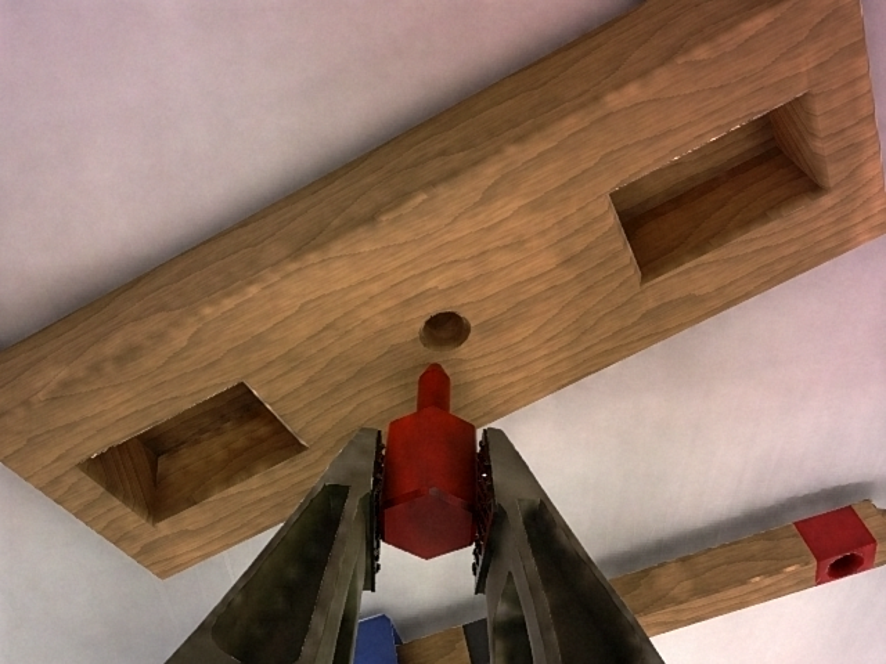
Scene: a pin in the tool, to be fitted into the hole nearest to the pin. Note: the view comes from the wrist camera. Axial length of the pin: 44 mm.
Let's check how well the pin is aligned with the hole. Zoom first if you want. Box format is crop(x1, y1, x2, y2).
crop(350, 260, 550, 460)
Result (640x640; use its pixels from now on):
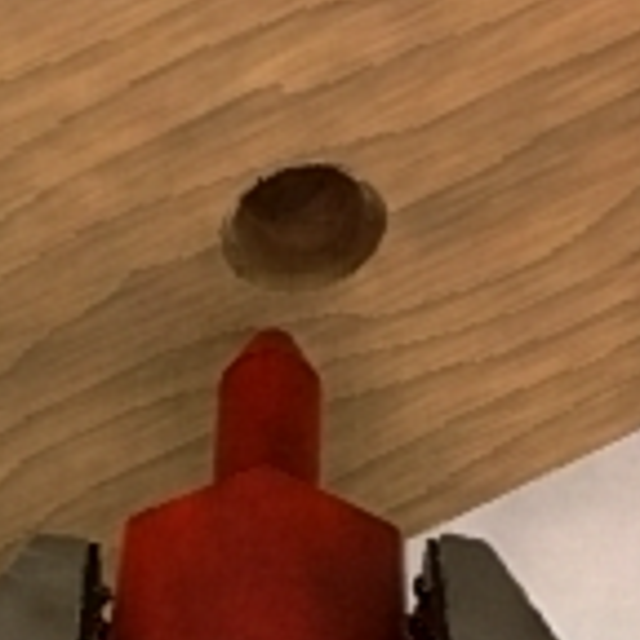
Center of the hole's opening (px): (303, 228)
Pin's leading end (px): (272, 344)
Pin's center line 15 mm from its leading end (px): (265, 495)
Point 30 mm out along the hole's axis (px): (402, 553)
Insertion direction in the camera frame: [-0.19, -0.62, 0.76]
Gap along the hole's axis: 1.4 mm
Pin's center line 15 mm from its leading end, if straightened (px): (316, 499)
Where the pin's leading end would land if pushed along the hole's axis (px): (269, 331)

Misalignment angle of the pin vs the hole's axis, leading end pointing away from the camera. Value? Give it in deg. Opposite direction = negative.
5.0

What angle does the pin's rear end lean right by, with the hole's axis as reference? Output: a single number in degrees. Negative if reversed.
-11.3

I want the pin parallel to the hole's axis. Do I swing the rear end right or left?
Right

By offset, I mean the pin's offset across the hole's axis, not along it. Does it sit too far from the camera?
Yes.

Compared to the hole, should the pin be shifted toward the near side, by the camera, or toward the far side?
Toward the near side, 7.9 mm.

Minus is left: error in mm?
-4.1 mm

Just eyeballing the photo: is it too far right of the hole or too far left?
It's too far left.
